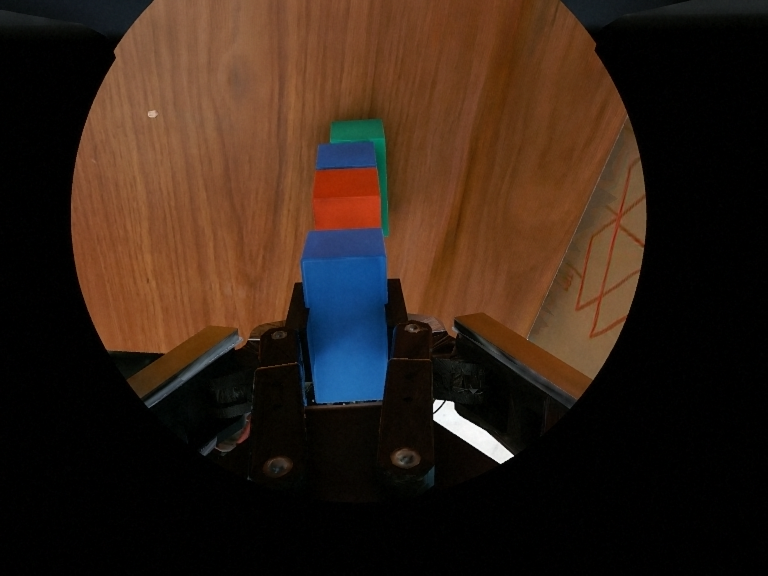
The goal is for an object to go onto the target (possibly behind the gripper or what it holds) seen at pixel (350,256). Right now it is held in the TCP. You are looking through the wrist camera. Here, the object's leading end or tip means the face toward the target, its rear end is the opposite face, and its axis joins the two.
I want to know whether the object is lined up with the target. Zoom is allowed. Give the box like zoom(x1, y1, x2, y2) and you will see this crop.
zoom(200, 130, 480, 410)
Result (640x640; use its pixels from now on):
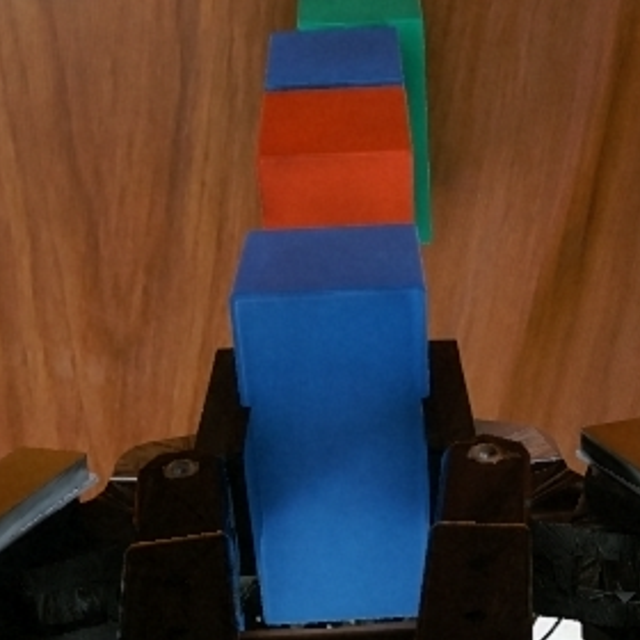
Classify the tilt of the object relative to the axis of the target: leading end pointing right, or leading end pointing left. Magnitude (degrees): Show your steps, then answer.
Leading end at (341, 383)
20 mm back along its center line: (341, 439)
If it were straight, that would be at (342, 460)
The difference has a component of 0.9 px left
At about 6.1 px/mm, that's 0.9 / 6.1 = 0.1 mm
Its rear end leans asin(0.1 / 20) = 0° that way
=> 0 degrees
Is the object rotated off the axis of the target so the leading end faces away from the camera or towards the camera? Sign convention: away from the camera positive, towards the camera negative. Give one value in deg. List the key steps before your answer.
If it were straight, the object would be seen about 39° from end-on
It's seen about 27° from end-on
Its rear end leans 39 - 27 = 12° towards the camera, so its leading end points away from the camera
=> +12
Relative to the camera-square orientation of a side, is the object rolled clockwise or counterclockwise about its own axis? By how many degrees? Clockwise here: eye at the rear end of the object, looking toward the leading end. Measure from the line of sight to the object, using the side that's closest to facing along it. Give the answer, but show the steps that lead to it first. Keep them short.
Across its leading end, its midline runs from (261, 387) to (421, 379)
Square to the camera, that would run from (260, 383) to (421, 384)
So it's rolled about 4° counterclockwise
=> counterclockwise, 4 degrees
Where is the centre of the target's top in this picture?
(344, 289)
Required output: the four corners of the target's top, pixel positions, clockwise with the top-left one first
(253, 157), (414, 150), (420, 400), (284, 407)
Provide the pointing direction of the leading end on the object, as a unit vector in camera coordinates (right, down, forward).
[-0.06, -0.44, 0.90]
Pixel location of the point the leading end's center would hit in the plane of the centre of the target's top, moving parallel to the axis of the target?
(340, 288)
